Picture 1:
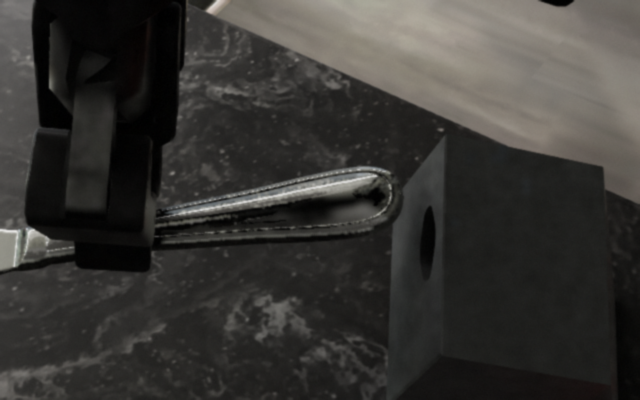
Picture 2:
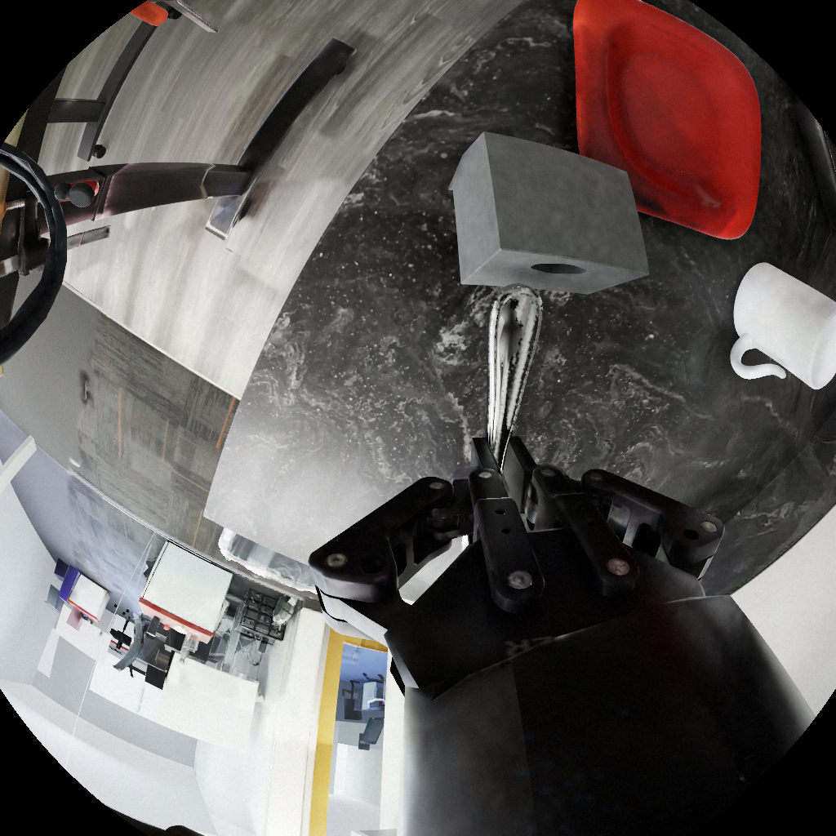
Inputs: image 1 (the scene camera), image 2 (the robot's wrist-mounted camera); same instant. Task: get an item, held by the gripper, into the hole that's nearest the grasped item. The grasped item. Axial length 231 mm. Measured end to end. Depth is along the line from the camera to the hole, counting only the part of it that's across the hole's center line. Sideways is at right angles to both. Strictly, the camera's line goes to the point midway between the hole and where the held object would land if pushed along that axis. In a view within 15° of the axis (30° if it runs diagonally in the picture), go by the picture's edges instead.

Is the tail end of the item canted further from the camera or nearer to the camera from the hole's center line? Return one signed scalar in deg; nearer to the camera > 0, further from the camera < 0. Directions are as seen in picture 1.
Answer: -26.9
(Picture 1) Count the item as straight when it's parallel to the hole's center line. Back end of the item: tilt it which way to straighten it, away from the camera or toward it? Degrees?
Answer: Toward the camera, 26.9°
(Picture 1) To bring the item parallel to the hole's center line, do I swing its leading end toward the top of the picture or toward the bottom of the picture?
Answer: down
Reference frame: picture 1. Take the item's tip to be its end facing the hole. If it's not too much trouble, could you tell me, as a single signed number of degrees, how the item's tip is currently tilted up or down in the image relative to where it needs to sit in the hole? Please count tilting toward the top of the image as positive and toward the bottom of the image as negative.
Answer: +19.0°
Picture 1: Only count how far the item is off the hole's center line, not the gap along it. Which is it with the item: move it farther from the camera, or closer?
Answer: Move it closer to the camera, 11 mm.
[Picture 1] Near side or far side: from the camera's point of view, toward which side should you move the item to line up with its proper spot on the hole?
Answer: Near side
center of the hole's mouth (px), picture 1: (427, 243)
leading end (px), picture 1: (402, 195)
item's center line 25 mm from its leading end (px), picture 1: (317, 207)
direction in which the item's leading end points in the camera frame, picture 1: [0.97, -0.14, -0.21]
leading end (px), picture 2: (519, 284)
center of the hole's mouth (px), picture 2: (559, 268)
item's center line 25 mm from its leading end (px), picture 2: (512, 345)
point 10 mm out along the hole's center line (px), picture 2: (562, 294)
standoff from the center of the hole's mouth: 6 mm
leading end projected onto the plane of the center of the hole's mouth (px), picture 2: (517, 267)
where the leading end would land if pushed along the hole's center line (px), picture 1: (423, 199)
